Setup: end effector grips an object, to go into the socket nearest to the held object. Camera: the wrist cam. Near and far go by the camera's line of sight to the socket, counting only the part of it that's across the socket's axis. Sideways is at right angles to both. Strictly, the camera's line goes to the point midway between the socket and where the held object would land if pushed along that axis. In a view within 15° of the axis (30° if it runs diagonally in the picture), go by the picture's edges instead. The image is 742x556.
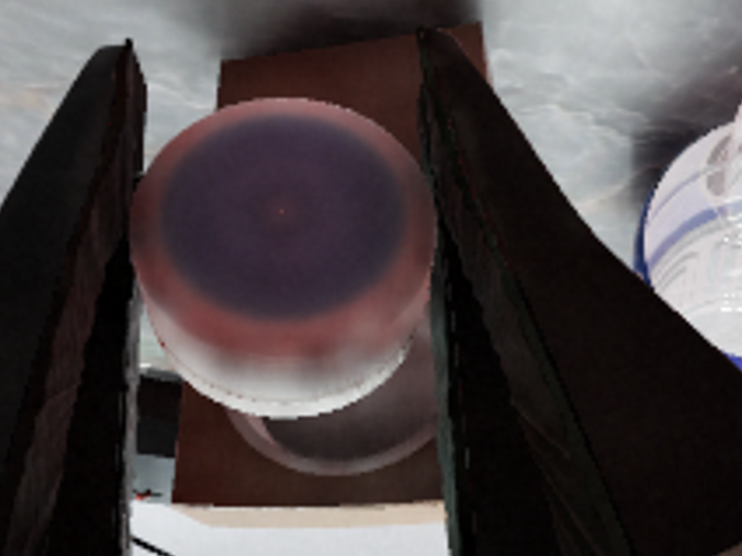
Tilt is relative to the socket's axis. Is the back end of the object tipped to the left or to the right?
right
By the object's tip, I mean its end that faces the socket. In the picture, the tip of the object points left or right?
left
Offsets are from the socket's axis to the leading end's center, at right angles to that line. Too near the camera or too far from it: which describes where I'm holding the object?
Too near the camera.
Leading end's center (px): x=285, y=292
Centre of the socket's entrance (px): x=342, y=354
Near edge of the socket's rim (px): x=410, y=437
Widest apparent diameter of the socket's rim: 232 px
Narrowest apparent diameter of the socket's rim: 202 px
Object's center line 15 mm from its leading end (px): x=282, y=232
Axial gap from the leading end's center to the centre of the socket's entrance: 27.4 mm
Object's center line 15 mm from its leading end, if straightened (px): x=242, y=235
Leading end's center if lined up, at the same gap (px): x=283, y=277
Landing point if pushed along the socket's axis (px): x=344, y=367
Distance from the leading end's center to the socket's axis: 2.0 mm
